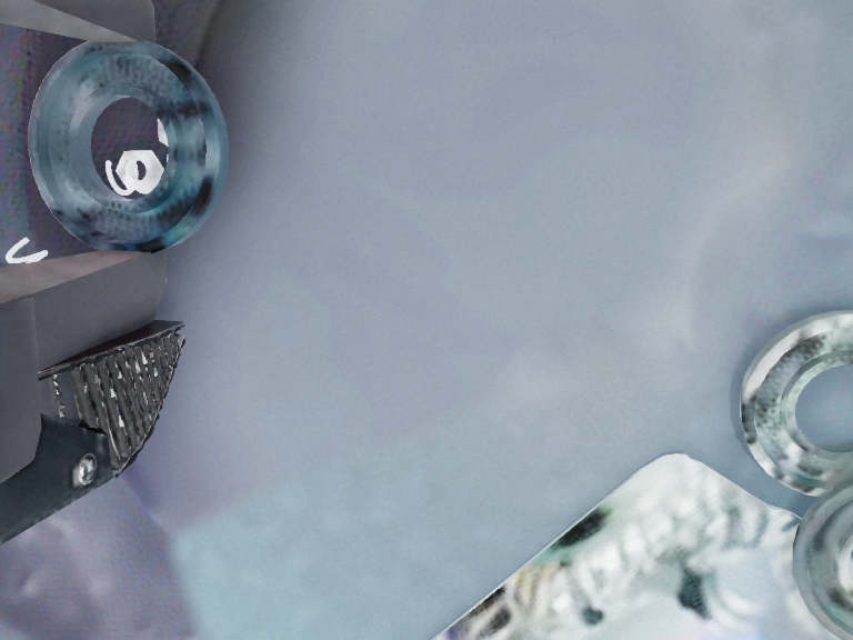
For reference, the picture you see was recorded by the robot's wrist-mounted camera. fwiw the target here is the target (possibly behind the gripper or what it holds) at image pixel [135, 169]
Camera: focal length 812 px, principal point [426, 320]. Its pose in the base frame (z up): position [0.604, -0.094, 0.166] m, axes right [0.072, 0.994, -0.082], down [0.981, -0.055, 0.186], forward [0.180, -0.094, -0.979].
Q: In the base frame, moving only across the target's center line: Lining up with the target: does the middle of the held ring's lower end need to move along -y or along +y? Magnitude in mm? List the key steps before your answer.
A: Move toward the bottom of the picture ≈ 4.6 mm, along [1.00, -0.09, 0.00]
Move to the far side ≈ 2.2 mm, along [-0.09, -1.00, 0.00]
y: 4.6 × -0.09 + 2.2 × -1.0 = -2.6 mm
Answer: 2.6 mm -y

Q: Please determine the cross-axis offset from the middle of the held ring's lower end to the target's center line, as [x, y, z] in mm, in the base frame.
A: [4.4, -2.6, 0.0]

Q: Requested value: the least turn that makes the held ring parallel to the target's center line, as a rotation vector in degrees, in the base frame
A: [-9, 1, 0]

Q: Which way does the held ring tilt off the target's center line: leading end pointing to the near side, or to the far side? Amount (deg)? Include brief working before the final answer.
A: If it were straight, the held ring would be seen about 24° from end-on
It's seen about 33° from end-on
Its back end leans 33 - 24 = 9° to the far side, so its leading end points to the near side
Answer: 9° to the near side

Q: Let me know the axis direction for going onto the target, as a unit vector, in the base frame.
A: [0.00, 0.00, -1.00]

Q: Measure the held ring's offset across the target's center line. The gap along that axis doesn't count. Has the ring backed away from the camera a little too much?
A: No

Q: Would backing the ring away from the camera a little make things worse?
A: No

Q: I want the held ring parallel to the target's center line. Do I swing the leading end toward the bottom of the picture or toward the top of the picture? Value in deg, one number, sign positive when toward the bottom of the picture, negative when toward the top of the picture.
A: 0

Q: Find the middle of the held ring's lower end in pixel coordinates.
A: [134, 149]

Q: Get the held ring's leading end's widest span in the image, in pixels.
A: 213

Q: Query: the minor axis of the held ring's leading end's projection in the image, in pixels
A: 182

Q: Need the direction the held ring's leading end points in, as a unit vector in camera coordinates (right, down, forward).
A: [0.24, -0.17, 0.96]

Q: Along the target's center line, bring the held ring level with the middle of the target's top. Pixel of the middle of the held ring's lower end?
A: [143, 149]
